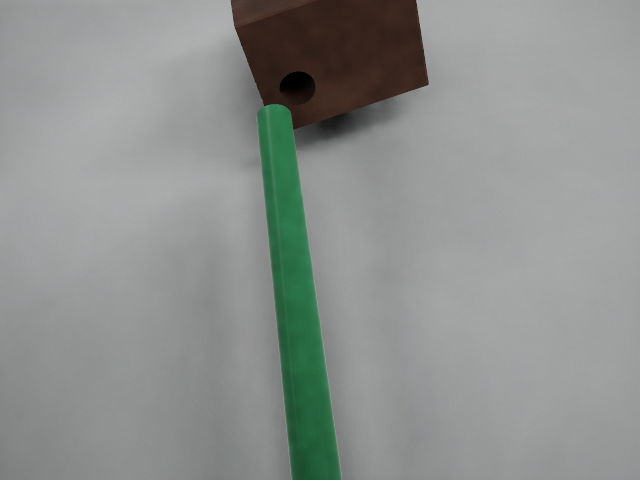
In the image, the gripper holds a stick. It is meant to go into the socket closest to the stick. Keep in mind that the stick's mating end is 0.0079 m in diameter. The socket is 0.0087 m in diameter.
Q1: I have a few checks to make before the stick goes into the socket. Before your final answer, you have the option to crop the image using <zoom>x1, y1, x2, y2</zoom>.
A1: <zoom>180, 10, 380, 210</zoom>
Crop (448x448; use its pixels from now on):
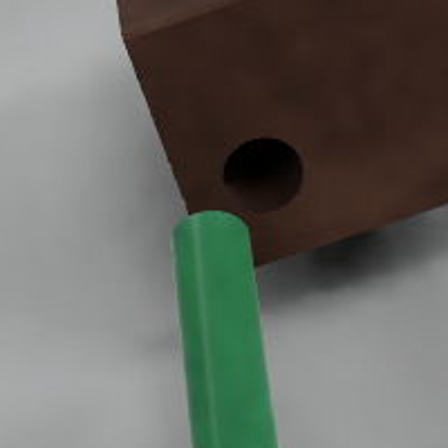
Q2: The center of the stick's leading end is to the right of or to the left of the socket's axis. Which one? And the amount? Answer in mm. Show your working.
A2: Leading end at [210, 239], socket at [263, 175]
Gap along the axis ≈ 12.3 mm
Pushed straight in, it lands at [198, 184]
Its miss has a component of 65.0 px to the left
Scale that way ≈ 9.35 px/mm
Offset = 65.0 / 9.35 = 7.0 mm
So: 7.0 mm left
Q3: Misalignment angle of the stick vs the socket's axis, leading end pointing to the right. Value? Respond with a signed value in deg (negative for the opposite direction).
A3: 5
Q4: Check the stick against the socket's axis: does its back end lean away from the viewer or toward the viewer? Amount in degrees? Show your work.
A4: Leading end at [210, 239]
20 mm back along its center line: [230, 400]
If it were straight, that would be at [233, 347]
The difference has a component of 56.7 px away from the viewer
At about 9.32 px/mm, that's 56.7 / 9.32 = 6.1 mm
Its back end leans asin(6.1 / 20) = 18° that way, so its leading end points toward the viewer
So: 18 degrees away
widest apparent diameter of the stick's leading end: 79 px
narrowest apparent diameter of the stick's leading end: 55 px
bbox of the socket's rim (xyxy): [222, 137, 303, 212]
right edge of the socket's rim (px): [302, 165]
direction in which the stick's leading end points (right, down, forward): [-0.13, -0.85, 0.51]
